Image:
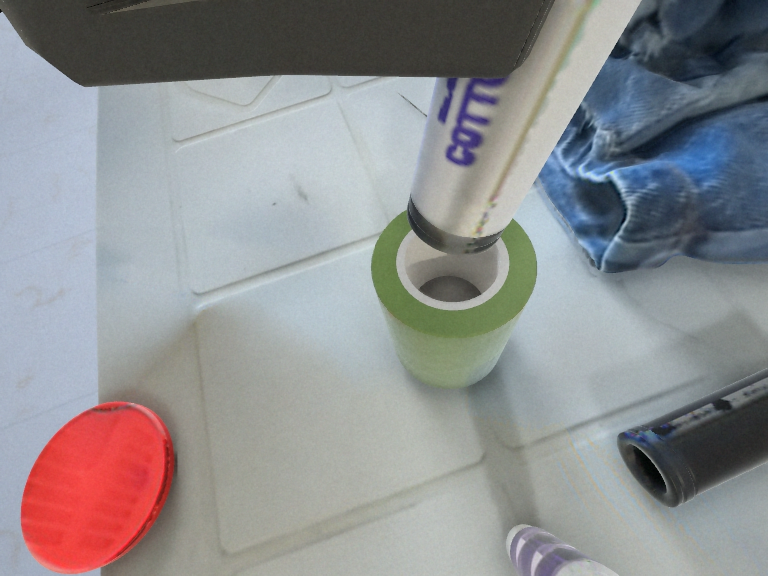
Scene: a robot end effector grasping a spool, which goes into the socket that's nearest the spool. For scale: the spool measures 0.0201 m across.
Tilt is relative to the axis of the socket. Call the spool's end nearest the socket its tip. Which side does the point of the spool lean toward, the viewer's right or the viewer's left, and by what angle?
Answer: The viewer's left, 13.1°
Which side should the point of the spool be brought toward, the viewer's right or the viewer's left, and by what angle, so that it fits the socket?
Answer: The viewer's right, 13.1°
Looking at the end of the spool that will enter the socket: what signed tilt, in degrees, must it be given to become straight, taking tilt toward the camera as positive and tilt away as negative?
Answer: -6.9°
